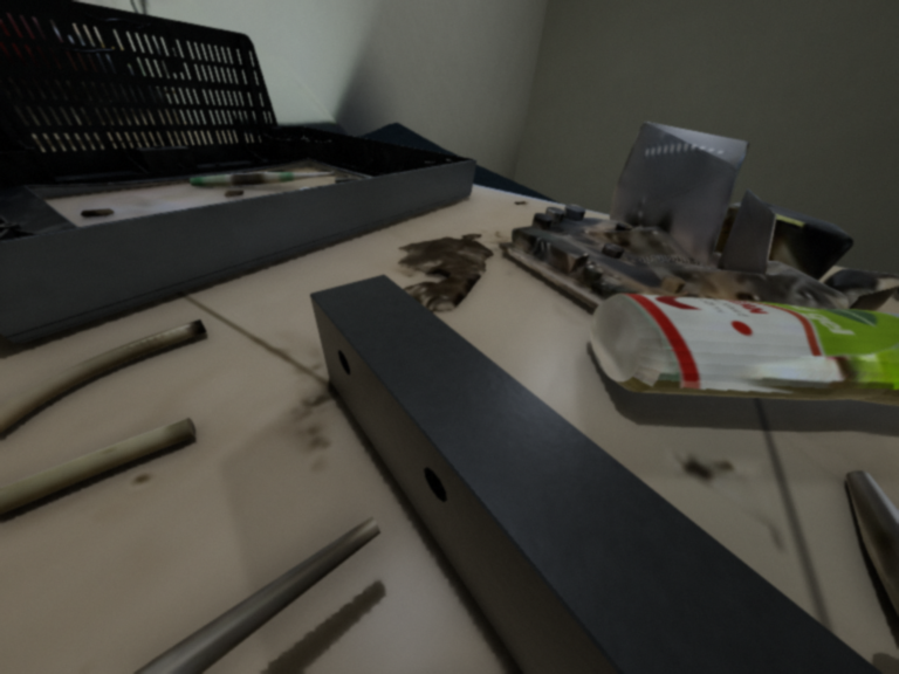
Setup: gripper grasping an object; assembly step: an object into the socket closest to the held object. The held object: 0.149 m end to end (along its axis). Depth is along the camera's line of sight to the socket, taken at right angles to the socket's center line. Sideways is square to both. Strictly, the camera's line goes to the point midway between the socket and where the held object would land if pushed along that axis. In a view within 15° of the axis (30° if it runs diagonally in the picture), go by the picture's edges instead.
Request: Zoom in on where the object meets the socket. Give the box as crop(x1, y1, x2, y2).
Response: crop(190, 374, 490, 674)
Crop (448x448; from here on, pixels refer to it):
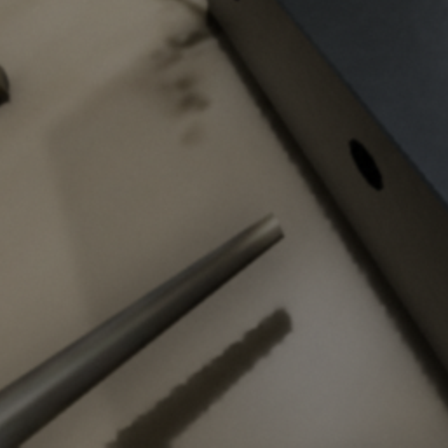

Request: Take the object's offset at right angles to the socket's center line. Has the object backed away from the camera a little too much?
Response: Yes

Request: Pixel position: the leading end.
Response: [277, 224]

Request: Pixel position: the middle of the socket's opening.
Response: [365, 164]

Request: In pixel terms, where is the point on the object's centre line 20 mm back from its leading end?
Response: [130, 330]

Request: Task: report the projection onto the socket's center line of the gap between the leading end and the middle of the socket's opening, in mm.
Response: 15

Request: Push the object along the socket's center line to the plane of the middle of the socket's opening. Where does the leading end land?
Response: [360, 163]
